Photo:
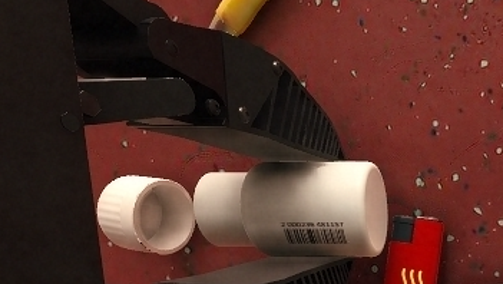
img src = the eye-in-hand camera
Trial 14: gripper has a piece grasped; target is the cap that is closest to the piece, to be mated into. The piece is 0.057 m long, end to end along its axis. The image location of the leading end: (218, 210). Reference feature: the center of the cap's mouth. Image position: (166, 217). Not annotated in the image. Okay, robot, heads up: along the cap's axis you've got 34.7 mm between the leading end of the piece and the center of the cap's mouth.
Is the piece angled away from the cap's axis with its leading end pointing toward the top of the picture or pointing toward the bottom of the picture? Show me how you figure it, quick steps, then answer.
Leading end at (218, 210)
50 mm back along its center line: (357, 210)
If it were straight, that would be at (350, 228)
The difference has a component of 19.9 px toward the top of the picture
At about 2.82 px/mm, that's 19.9 / 2.82 = 7.1 mm
Its rear end leans asin(7.1 / 50) = 8° that way, so its leading end points toward the bottom of the picture
So: down
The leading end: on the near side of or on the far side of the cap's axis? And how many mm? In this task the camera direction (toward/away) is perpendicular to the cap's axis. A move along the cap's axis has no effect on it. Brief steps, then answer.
Leading end at (218, 210), cap at (166, 217)
Gap along the axis ≈ 34.7 mm
Pushed straight in, it lands at (130, 197)
Its miss has a component of 37.4 px to the near side
Scale that way ≈ 2.31 px/mm
Offset = 37.4 / 2.31 = 16.2 mm
So: near side, 16.2 mm
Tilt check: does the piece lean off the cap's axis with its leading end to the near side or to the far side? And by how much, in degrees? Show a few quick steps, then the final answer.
If it were straight, the piece would be seen about 52° from end-on
It's seen about 59° from end-on
Its rear end leans 59 - 52 = 7° to the far side, so its leading end points to the near side
So: near side, 7°
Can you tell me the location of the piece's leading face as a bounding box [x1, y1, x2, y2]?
[193, 172, 238, 246]
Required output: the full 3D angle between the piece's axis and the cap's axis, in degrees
10°
